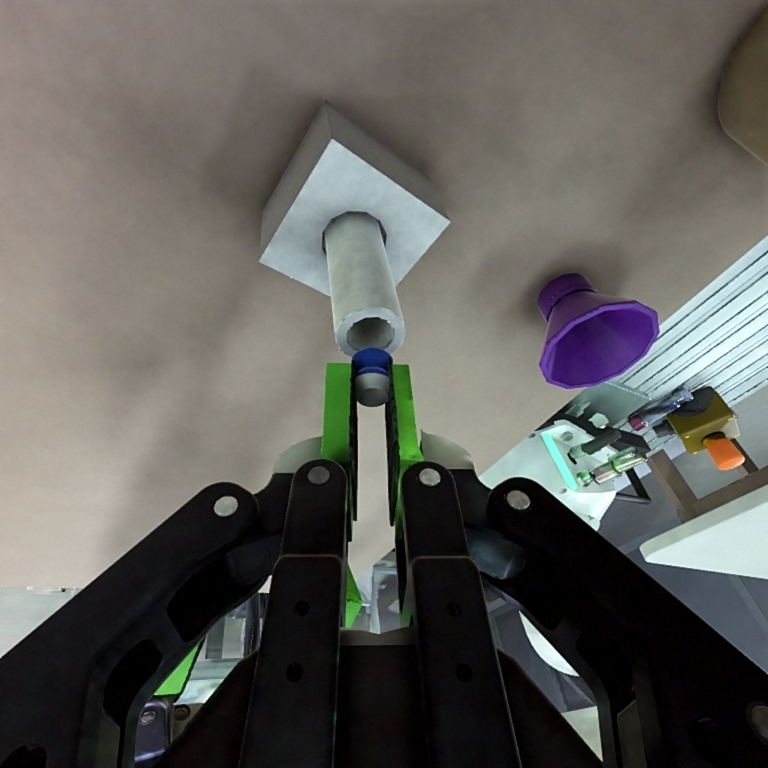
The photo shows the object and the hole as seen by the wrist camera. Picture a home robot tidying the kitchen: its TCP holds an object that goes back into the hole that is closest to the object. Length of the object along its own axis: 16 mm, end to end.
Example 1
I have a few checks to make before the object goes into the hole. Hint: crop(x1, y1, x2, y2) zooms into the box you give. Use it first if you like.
crop(300, 290, 430, 420)
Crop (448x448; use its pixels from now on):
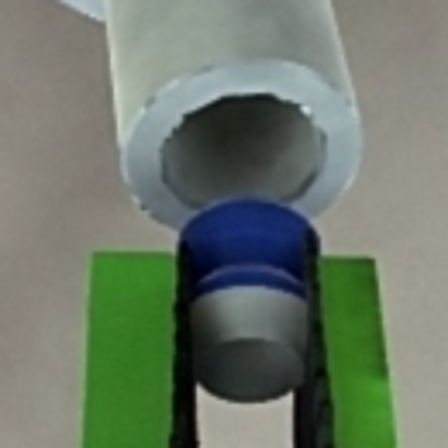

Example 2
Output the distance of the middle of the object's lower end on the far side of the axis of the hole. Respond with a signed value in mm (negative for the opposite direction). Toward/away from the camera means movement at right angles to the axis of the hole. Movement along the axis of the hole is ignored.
5.1

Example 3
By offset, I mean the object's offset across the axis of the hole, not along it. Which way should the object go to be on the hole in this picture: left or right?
right

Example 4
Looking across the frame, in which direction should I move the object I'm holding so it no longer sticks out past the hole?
To the right.

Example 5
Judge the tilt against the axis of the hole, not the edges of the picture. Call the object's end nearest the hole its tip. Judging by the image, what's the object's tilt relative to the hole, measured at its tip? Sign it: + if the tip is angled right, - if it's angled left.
7.3°
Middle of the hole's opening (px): (244, 158)
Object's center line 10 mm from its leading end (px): (249, 316)
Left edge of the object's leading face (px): (185, 234)
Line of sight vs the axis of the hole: 42.8 degrees
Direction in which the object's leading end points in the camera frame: [-0.02, -0.79, 0.62]
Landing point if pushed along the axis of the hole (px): (243, 199)
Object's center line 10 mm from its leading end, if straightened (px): (263, 310)
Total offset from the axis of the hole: 5.2 mm
